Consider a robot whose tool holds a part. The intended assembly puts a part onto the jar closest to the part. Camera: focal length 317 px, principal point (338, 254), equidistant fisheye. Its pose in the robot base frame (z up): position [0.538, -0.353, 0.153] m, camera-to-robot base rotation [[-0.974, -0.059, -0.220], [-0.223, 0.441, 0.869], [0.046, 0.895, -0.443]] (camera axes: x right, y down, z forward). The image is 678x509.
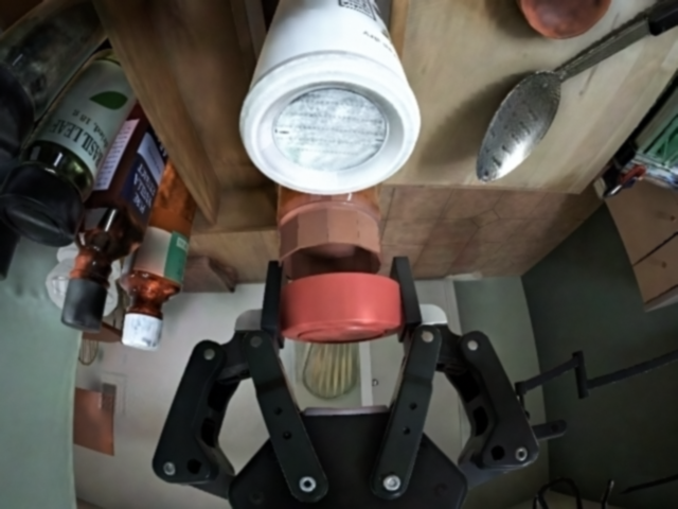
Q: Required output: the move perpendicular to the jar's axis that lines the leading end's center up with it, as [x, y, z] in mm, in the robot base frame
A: [4.7, -3.6, 0.0]

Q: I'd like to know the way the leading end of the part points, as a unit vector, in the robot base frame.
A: [0.01, -0.04, -1.00]

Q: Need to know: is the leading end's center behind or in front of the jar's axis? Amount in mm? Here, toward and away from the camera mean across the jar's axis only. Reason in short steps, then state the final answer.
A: Leading end at (339, 293), jar at (330, 267)
Gap along the axis ≈ 11.4 mm
Pushed straight on, it lands at (338, 271)
Its miss has a component of 3.9 px away from the viewer
Scale that way ≈ 0.85 px/mm
Offset = 3.9 / 0.85 = 4.6 mm
Answer: behind, 4.6 mm

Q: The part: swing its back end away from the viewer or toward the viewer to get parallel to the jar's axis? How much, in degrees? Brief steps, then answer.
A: If it were straight, the part would be seen about 71° from end-on
It's seen about 73° from end-on
Its back end leans 73 - 71 = 2° away from the viewer, so its leading end points toward the viewer
Answer: toward, 2 deg

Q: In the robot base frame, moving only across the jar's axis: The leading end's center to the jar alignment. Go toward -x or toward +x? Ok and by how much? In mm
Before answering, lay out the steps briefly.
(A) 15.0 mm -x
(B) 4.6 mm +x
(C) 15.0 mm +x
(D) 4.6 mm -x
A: Move to the right ≈ -3.7 mm, along [-0.97, -0.23, 0.00]
Move away from the viewer ≈ -4.6 mm, along [-0.23, 0.97, 0.00]
x: -3.7 × -0.97 + -4.6 × -0.23 = 4.6 mm
Answer: B
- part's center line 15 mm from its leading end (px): (341, 325)
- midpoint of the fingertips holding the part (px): (338, 265)
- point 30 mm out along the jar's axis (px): (333, 330)
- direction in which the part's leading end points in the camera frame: [-0.04, -0.91, 0.41]
